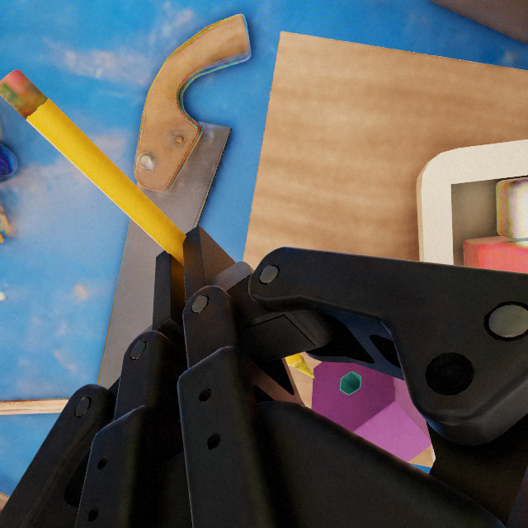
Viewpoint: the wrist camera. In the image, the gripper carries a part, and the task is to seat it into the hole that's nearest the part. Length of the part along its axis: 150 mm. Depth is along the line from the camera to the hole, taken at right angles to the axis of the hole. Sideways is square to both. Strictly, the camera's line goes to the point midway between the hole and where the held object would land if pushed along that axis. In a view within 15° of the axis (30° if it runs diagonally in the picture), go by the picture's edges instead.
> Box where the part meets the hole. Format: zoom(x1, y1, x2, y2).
zoom(260, 320, 380, 440)
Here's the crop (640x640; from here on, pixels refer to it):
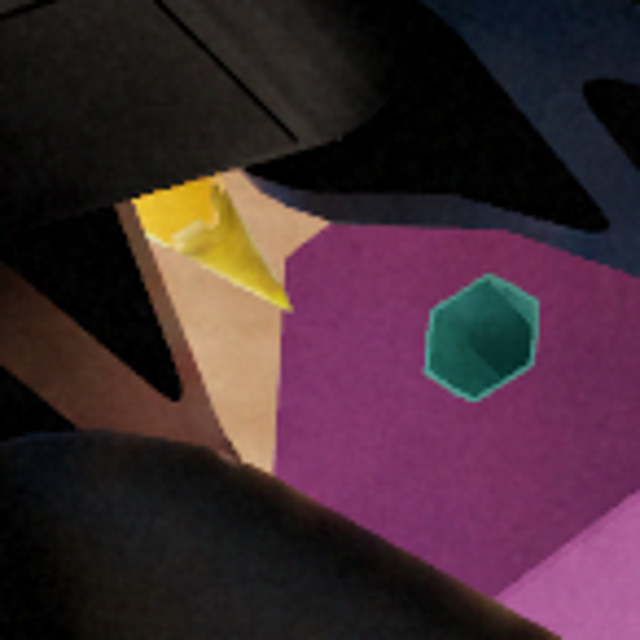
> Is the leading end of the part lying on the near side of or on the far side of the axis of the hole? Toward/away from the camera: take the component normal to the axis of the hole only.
Far side
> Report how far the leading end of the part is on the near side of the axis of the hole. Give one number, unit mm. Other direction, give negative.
-4
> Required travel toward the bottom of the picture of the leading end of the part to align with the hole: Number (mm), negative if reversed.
-9
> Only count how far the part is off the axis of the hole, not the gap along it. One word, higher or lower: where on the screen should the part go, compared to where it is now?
higher
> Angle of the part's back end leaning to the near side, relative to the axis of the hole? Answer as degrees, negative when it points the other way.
-2
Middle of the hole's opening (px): (481,337)
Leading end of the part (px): (290,308)
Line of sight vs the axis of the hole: 37°
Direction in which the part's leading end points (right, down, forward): [0.57, 0.63, 0.53]
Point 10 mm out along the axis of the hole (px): (427,281)
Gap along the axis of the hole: 16 mm
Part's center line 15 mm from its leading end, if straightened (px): (195,220)
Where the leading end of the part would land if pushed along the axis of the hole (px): (380,393)
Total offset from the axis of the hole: 10 mm
